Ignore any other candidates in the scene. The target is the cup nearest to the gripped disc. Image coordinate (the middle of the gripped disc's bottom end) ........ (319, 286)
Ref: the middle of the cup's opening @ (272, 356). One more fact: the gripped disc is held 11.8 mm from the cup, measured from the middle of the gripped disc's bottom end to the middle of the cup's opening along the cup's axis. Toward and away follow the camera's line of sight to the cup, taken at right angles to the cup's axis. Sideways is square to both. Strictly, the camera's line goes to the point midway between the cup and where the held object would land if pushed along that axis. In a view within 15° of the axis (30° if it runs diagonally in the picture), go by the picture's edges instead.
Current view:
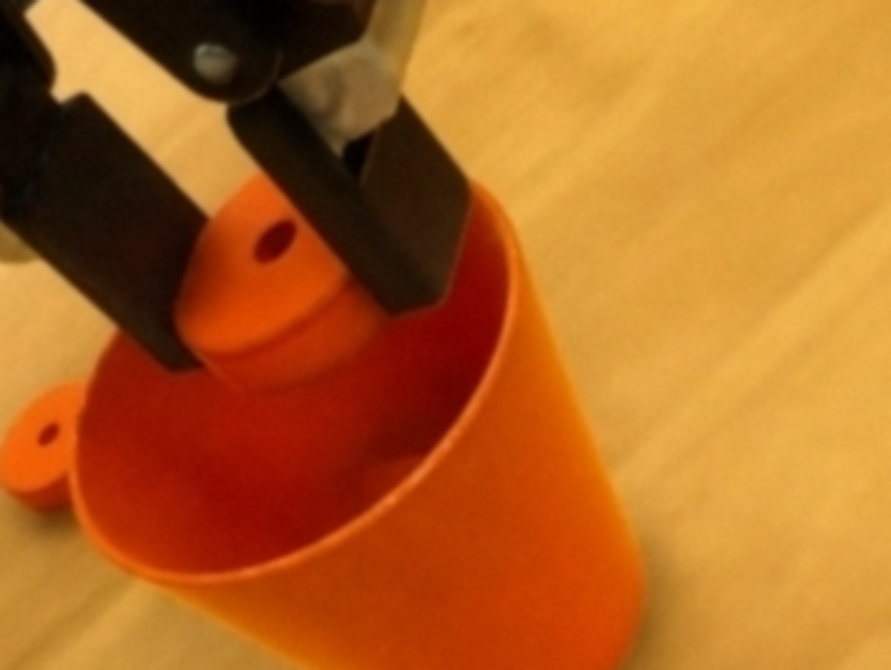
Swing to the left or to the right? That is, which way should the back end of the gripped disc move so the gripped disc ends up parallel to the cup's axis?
right
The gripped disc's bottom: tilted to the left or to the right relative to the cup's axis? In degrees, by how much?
right, 5°
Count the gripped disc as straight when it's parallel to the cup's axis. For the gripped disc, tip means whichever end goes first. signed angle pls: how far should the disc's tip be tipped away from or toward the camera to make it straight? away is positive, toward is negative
+3°
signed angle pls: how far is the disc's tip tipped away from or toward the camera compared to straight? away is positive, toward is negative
-3°
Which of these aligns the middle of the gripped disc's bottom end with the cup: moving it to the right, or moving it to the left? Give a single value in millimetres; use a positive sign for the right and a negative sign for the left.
-11.4
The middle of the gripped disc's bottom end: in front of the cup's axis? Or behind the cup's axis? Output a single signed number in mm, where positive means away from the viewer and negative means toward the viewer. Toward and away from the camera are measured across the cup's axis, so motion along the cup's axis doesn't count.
-9.7
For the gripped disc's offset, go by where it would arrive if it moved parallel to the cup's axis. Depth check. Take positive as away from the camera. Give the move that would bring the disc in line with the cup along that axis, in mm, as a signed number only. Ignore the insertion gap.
+9.7
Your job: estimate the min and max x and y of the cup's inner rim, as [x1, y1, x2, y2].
[76, 166, 507, 571]
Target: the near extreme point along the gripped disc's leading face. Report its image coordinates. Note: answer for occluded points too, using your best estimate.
(373, 347)
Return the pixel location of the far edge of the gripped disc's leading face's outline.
(273, 235)
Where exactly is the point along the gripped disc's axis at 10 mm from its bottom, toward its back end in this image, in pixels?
(276, 242)
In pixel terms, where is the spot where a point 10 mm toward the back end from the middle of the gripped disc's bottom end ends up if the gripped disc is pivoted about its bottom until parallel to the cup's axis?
(282, 240)
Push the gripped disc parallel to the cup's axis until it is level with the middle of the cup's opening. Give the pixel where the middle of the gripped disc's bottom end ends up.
(359, 338)
